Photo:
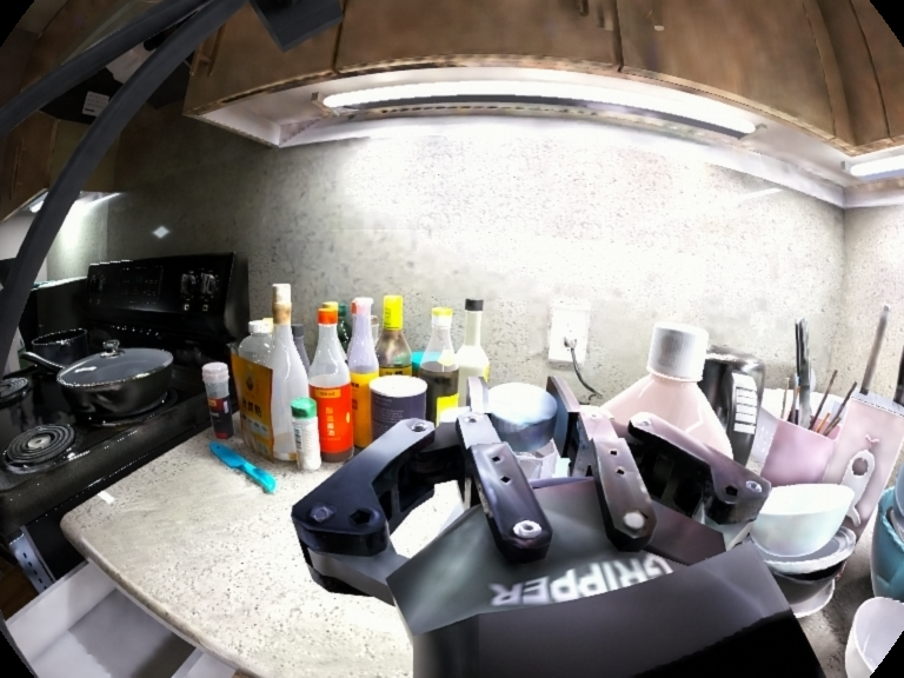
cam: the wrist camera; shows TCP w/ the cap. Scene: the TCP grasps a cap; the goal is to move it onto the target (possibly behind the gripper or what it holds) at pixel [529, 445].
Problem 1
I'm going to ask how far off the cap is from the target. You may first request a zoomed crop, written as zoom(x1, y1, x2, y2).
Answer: zoom(440, 380, 580, 520)
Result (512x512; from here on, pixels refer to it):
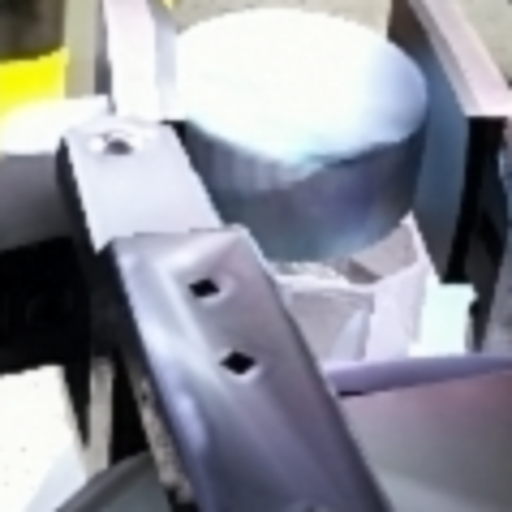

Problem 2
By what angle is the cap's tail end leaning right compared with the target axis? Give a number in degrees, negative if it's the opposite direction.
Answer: 1

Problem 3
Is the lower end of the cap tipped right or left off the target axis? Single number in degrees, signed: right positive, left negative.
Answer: -1

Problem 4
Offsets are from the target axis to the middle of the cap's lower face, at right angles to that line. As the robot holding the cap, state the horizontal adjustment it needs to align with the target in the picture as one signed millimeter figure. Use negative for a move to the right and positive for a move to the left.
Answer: -6.4 mm

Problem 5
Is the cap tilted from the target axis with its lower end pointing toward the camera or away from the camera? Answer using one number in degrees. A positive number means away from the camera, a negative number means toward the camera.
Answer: 12

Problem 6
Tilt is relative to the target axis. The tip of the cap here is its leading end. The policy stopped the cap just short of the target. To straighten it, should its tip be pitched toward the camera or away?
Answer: Its tip should be pitched toward the camera.
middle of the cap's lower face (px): (280, 177)
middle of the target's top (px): (325, 237)
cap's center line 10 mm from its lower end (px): (290, 108)
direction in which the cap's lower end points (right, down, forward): [-0.02, 0.92, 0.40]
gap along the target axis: 7.4 mm
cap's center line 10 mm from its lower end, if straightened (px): (290, 100)
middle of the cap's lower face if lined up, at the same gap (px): (333, 183)
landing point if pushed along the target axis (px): (273, 231)
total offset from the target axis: 6.4 mm
